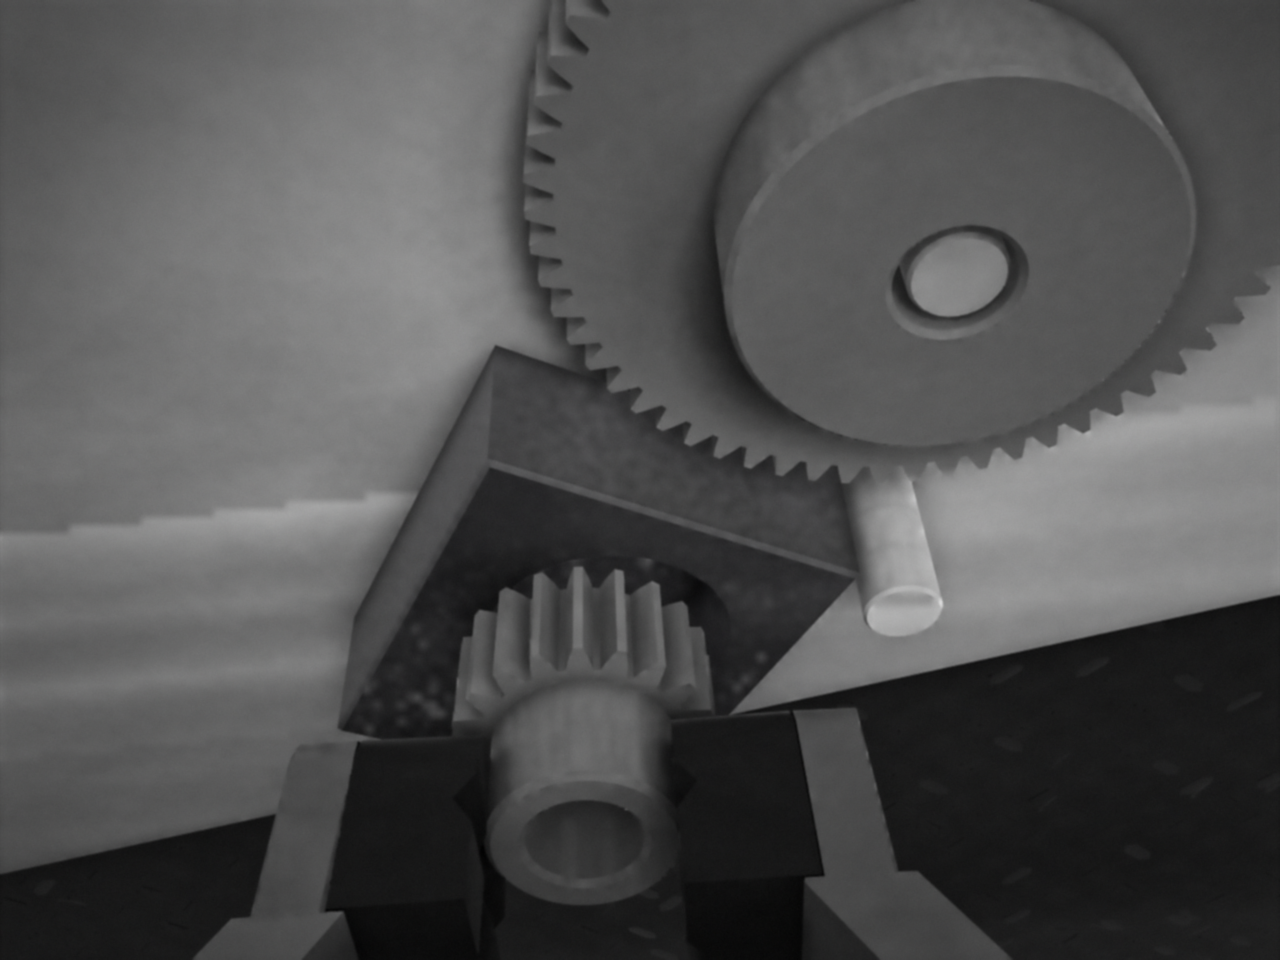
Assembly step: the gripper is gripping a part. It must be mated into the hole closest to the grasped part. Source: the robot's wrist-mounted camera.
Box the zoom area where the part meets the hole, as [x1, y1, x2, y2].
[320, 340, 940, 960]
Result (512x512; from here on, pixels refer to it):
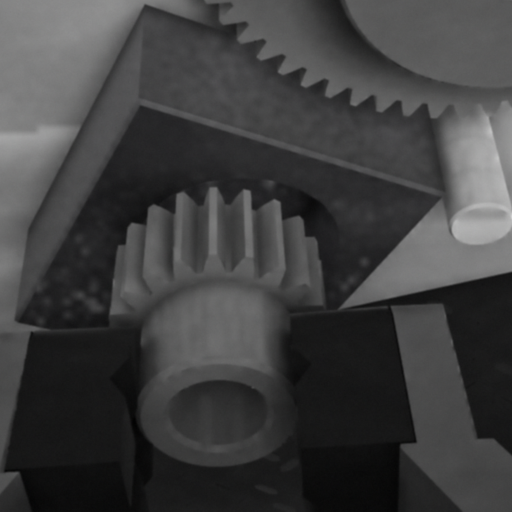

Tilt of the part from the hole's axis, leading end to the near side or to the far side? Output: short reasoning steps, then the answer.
If it were straight, the part would be seen about 54° from end-on
It's seen about 43° from end-on
Its tail end leans 54 - 43 = 11° to the near side, so its leading end points to the far side
Final answer: Far side

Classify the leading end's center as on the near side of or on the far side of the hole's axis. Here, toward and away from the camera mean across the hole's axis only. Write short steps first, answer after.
Leading end at (218, 267), hole at (239, 244)
Gap along the axis ≈ 8.6 mm
Pushed straight in, it lands at (218, 206)
Its miss has a component of 37.5 px to the near side
Scale that way ≈ 5.24 px/mm
Offset = 37.5 / 5.24 = 7.2 mm
Final answer: Near side
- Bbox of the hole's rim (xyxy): [138, 178, 338, 301]
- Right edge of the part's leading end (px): (320, 265)
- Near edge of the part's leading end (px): (216, 187)
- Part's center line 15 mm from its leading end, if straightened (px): (219, 389)
